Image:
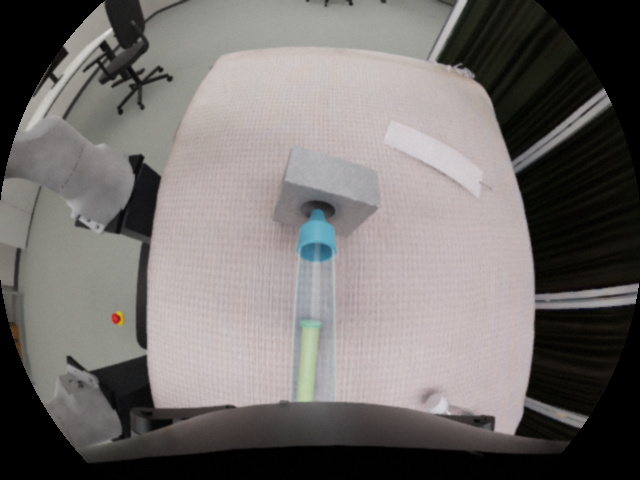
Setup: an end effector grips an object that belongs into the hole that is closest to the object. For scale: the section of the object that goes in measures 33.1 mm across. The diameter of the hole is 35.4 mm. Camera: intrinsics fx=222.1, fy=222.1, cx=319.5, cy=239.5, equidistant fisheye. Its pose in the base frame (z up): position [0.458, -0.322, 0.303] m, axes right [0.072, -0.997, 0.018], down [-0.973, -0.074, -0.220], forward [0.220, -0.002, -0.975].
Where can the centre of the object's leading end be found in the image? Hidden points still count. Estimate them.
(317, 212)
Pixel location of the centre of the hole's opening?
(317, 210)
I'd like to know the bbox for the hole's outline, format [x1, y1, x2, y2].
[299, 200, 335, 219]
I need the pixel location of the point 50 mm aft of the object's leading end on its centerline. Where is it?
(316, 254)
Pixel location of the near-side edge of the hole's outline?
(318, 200)
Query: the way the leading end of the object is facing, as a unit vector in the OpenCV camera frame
[0.01, -0.80, 0.60]
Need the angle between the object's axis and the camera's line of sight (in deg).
46 degrees
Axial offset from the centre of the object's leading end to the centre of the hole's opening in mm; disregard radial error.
2 mm
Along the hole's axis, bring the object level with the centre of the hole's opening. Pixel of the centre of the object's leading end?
(317, 210)
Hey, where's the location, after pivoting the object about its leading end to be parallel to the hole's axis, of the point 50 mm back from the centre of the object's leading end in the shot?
(313, 259)
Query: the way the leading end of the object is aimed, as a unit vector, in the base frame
[0.91, 0.04, -0.41]
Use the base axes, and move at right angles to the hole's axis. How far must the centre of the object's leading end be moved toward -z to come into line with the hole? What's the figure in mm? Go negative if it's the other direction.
0
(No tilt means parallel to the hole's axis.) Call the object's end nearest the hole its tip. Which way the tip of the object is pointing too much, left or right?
It points too much to the left.
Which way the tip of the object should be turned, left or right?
It should be turned to the right.
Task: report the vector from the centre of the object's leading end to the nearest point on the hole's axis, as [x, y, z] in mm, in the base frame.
[0.1, 0.2, 0.4]
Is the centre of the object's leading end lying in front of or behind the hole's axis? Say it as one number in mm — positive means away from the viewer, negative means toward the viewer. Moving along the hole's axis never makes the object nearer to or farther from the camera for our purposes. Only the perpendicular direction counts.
0
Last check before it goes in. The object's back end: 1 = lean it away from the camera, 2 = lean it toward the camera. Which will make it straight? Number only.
1
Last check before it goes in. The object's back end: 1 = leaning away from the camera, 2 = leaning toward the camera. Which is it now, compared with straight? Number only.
2
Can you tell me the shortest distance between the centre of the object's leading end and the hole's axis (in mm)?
0 mm
